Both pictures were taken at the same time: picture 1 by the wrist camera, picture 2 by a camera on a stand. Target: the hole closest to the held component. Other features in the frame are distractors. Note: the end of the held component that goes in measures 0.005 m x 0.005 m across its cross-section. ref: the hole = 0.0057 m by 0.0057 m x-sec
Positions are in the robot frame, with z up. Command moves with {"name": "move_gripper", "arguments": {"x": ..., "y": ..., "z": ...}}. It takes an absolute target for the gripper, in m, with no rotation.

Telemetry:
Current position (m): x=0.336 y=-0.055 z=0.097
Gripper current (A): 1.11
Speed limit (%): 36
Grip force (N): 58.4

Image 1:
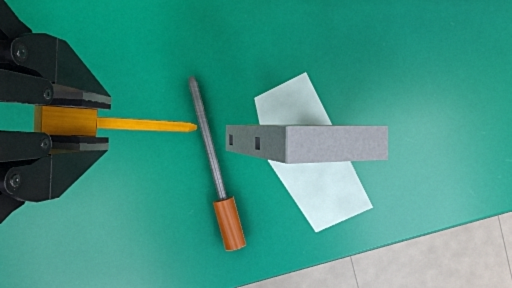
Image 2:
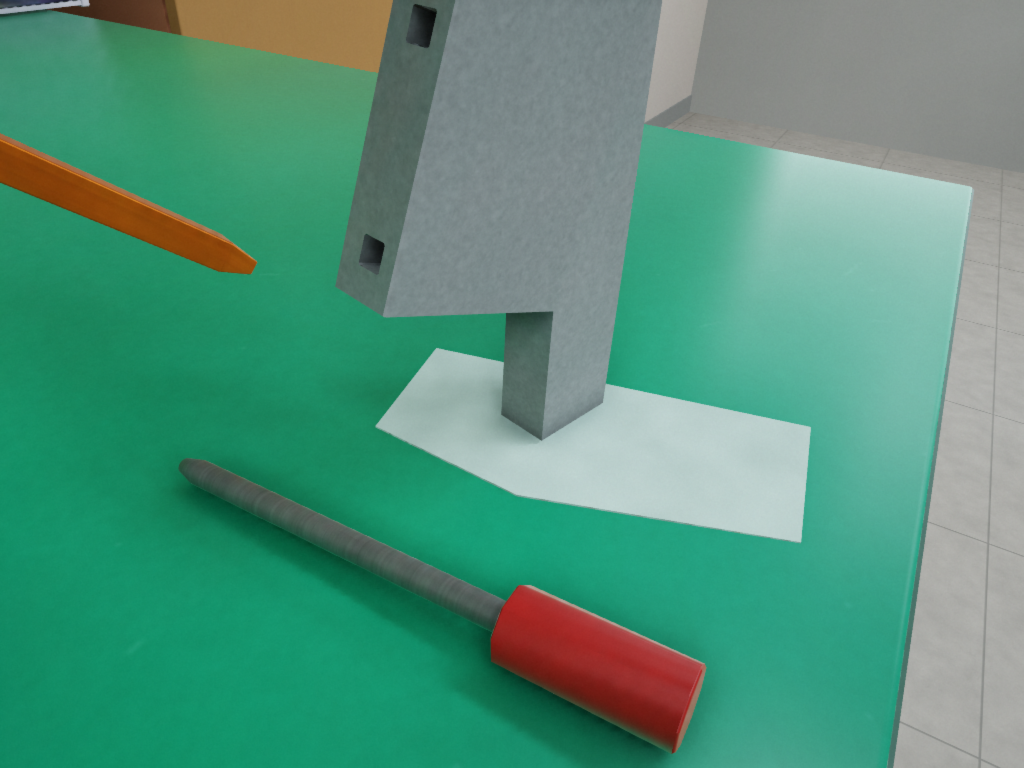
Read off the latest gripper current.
1.11 A

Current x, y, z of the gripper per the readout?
x=0.336 y=-0.055 z=0.097

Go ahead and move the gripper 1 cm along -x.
{"name": "move_gripper", "arguments": {"x": 0.326, "y": -0.055, "z": 0.097}}
